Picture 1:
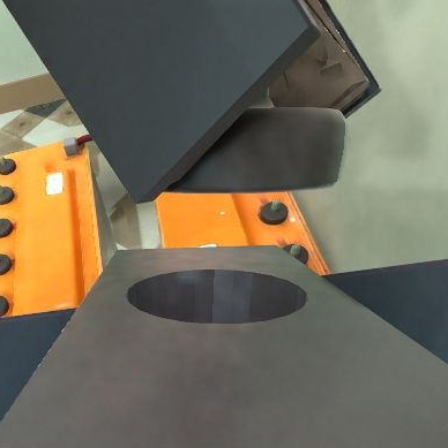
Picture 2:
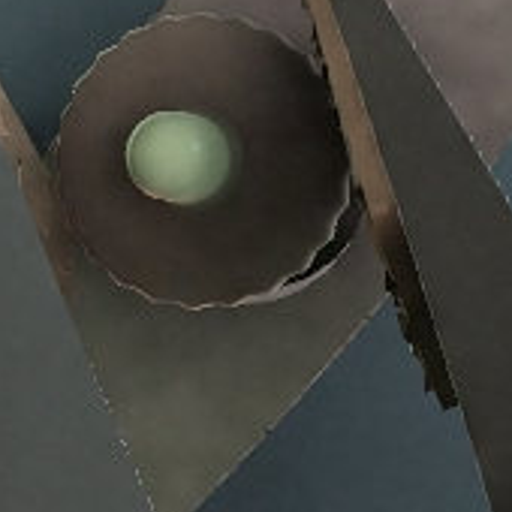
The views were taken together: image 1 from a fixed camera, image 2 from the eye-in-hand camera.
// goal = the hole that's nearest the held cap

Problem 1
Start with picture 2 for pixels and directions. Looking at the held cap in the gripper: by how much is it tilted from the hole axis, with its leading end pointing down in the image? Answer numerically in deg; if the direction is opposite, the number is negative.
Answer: 2
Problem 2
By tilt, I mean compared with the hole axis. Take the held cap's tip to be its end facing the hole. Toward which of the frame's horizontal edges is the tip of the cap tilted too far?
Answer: Toward the bottom edge
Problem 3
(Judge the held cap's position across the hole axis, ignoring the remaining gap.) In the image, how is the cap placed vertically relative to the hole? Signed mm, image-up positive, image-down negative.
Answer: +2.8 mm
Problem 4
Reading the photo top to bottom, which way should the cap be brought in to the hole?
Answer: Toward the bottom
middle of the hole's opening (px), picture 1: [212, 290]
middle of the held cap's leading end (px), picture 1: [229, 185]
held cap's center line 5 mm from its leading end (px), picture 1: [232, 154]
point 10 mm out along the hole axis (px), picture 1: [214, 243]
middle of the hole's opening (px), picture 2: [240, 179]
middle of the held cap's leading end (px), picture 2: [210, 162]
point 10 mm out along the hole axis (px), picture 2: [228, 181]
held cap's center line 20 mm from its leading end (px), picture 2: [173, 156]
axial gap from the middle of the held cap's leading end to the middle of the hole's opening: 20.8 mm
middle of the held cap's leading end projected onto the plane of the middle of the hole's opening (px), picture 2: [237, 160]
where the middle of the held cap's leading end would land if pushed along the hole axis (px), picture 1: [223, 293]
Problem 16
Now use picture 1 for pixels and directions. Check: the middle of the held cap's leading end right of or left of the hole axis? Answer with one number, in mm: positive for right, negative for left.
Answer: 2.3
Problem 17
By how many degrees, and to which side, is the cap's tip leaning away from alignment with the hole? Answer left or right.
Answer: 2 degrees, left
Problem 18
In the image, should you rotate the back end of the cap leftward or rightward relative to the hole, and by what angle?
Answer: Leftward, 2°
